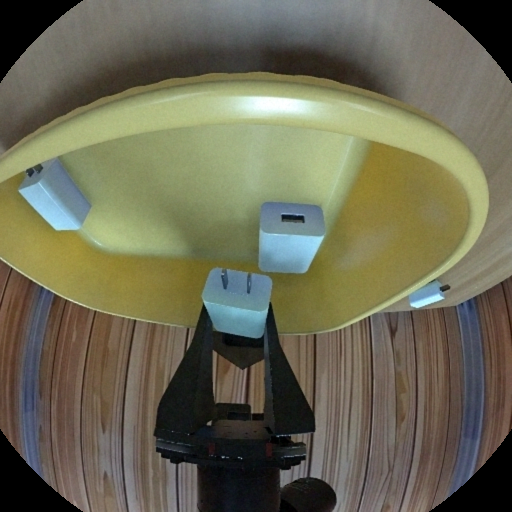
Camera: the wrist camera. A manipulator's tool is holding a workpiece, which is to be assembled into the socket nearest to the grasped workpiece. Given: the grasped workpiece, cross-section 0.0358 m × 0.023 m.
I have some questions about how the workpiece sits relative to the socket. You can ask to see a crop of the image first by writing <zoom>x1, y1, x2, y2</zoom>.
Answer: <zoom>170, 260, 280, 370</zoom>
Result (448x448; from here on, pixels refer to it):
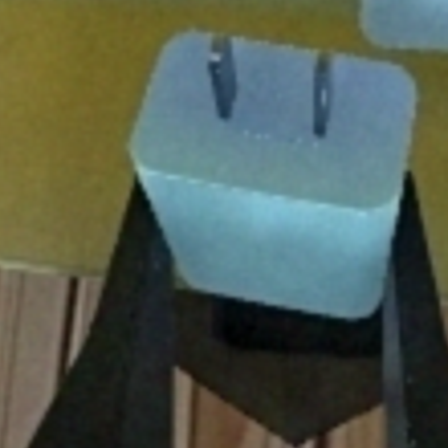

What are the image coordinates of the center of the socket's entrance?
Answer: [304, 292]

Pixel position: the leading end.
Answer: [287, 246]

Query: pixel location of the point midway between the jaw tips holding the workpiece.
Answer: [280, 203]

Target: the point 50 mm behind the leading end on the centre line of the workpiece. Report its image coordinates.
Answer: [273, 107]

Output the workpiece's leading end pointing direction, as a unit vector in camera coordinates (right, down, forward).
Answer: [-0.03, 0.62, 0.78]

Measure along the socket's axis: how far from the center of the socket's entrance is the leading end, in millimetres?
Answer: Can't tell exactly when looking along the axis: roughly 29 to 50 mm. A look from the side would settle it.

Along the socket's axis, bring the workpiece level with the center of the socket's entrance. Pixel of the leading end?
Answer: [300, 282]

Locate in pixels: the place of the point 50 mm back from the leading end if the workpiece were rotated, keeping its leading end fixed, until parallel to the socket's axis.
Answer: [260, 171]

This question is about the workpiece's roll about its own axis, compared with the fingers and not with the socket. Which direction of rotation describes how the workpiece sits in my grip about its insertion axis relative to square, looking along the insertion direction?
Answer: Clockwise

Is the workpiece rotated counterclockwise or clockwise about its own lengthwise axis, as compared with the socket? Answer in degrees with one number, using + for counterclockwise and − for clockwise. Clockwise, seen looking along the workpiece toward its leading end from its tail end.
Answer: -7

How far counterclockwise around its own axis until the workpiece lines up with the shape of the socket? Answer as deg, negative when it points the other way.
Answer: +7

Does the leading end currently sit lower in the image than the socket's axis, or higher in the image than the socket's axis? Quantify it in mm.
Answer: higher, 2 mm

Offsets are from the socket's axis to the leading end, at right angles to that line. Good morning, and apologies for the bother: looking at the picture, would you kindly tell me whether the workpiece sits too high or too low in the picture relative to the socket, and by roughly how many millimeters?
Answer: Too high, by 2 mm

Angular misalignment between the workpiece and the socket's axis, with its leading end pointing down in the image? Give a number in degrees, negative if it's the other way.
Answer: +10
